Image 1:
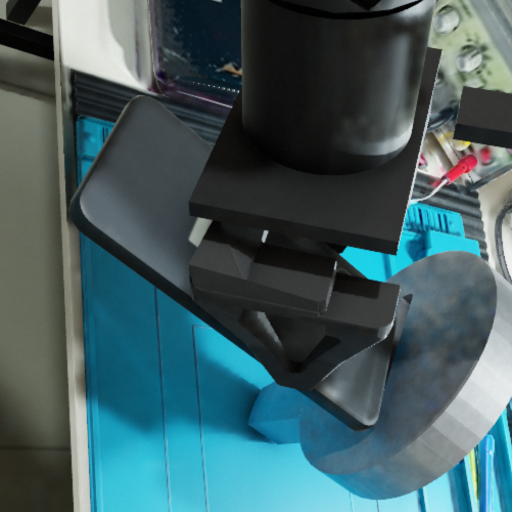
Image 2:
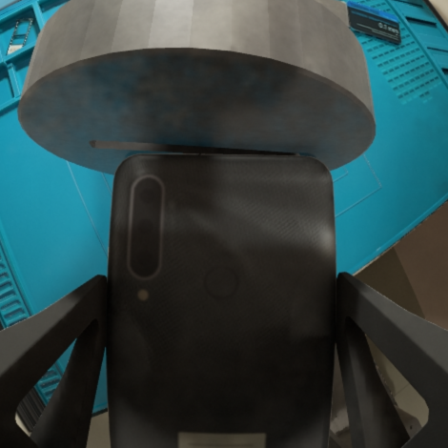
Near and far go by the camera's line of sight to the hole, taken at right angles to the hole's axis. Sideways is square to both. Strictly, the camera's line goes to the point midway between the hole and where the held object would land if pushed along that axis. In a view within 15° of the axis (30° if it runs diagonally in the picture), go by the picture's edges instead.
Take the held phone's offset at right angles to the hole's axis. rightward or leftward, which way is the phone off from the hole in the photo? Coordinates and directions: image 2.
rightward
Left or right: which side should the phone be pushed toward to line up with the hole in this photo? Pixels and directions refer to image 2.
left
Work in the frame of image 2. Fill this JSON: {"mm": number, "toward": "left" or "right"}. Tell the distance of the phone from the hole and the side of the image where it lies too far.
{"mm": 10.0, "toward": "right"}
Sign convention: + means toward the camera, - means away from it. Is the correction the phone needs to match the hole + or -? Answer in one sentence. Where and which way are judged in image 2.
The correction is -.
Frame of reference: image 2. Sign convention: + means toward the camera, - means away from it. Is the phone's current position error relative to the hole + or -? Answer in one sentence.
The error is +.
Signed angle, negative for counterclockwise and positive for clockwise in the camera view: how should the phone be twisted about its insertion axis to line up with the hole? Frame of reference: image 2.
7°
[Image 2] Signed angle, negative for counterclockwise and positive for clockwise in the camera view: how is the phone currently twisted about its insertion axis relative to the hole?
-7°
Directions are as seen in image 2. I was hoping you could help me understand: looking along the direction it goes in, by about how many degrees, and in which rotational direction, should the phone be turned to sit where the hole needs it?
7° clockwise
